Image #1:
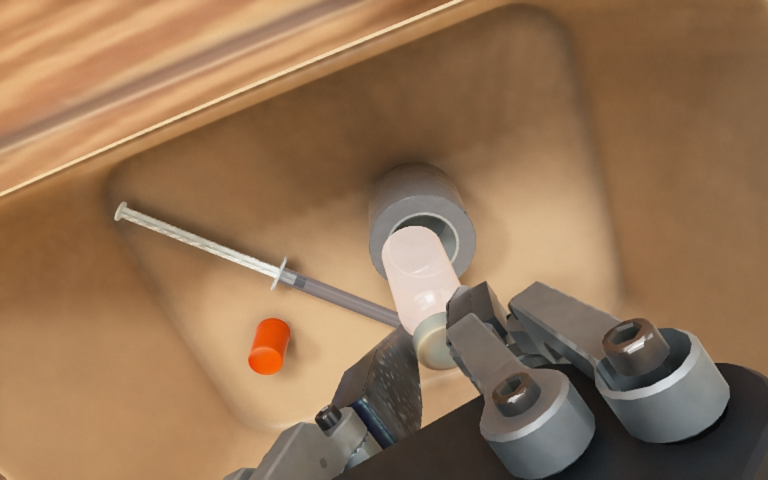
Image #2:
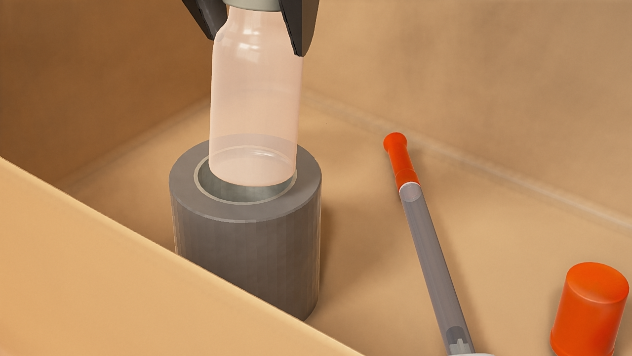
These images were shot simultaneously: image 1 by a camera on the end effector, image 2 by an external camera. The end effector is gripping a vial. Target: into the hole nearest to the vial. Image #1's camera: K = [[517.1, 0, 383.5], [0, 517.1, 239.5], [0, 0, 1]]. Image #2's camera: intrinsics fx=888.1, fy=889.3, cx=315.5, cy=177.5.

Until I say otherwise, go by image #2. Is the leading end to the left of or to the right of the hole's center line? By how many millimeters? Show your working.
Leading end at x=251, y=171, hole at x=245, y=173
Gap along the axis ≈ 4.0 mm
Pushed straight in, it lands at x=252, y=183
Its miss has a component of 6.3 px right
Scale that way ≈ 3.68 px/mm
Offset = 6.3 / 3.68 = 1.7 mm
Final answer: 1.7 mm right

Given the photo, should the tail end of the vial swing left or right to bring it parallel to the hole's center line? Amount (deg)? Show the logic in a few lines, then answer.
Leading end at x=251, y=171
30 mm back along its center line: x=258, y=62
If it were straight, that would be at x=248, y=72
The difference has a component of 9.8 px right
At about 3.99 px/mm, that's 9.8 / 3.99 = 2.5 mm
Its tail end leans asin(2.5 / 30) = 5° that way, so its leading end points left
Final answer: 5 degrees left

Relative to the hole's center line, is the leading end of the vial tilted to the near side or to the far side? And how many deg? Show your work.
If it were straight, the vial would be seen about 55° from end-on
It's seen about 67° from end-on
Its tail end leans 67 - 55 = 12° to the far side, so its leading end points to the near side
Final answer: 12 degrees to the near side

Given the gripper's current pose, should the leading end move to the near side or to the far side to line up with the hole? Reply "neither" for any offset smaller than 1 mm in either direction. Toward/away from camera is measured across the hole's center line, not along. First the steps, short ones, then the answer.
Image #2: leading end at x=251, y=171, hole at x=245, y=173
Image #1: leading end at x=410, y=249, hole at x=422, y=246
Let g be the gap along the axis, d the offset away from image #2's camera, and s the offset to the right in image #2
s ≈ 1.7 mm
In image #2 it looks 0.5 mm out along the axis: 0.82 g + 0.58 d = 0.5
In image #1 it looks -4.8 mm across the axis (right is positive): 0.76 d - 0.65 s = -4.8
Solving: g = 4.0 mm, d = -4.9 mm
Final answer: Far side
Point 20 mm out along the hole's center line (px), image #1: x=428, y=270
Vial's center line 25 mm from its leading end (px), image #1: x=426, y=291
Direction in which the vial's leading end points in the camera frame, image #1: [-0.18, -0.57, 0.80]
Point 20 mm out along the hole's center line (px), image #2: x=243, y=111
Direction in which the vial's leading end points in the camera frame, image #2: [-0.08, 0.92, 0.39]
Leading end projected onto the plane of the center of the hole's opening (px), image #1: x=409, y=244
